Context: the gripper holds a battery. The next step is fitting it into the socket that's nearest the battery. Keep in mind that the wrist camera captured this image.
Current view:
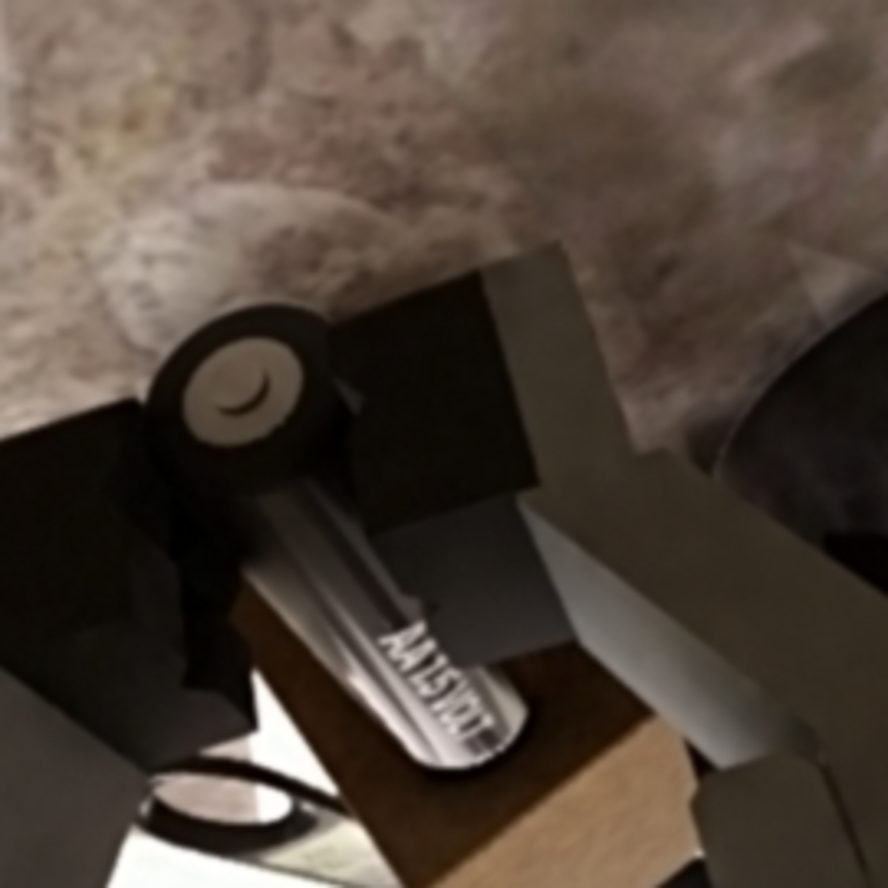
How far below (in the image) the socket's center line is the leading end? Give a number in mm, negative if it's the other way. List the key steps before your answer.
Leading end at (457, 695), socket at (452, 691)
Gap along the axis ≈ 2.3 mm
Pushed straight in, it lands at (464, 704)
Its miss has a component of 14.0 px toward the bottom of the picture
Scale that way ≈ 9.98 px/mm
Offset = 14.0 / 9.98 = 1.4 mm
Answer: 1.4
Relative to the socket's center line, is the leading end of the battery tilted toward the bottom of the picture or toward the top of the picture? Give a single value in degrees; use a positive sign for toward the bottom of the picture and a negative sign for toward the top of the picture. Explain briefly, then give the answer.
Leading end at (457, 695)
50 mm back along its center line: (238, 386)
If it were straight, that would be at (246, 383)
The difference has a component of 1.8 px toward the bottom of the picture
At about 13.77 px/mm, that's 1.8 / 13.77 = 0.1 mm
Its back end leans asin(0.1 / 50) = 0° that way
Answer: 0
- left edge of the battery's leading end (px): (383, 704)
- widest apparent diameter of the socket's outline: 188 px
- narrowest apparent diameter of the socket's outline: 168 px
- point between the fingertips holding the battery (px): (267, 397)
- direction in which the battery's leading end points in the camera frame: [0.30, 0.46, 0.84]
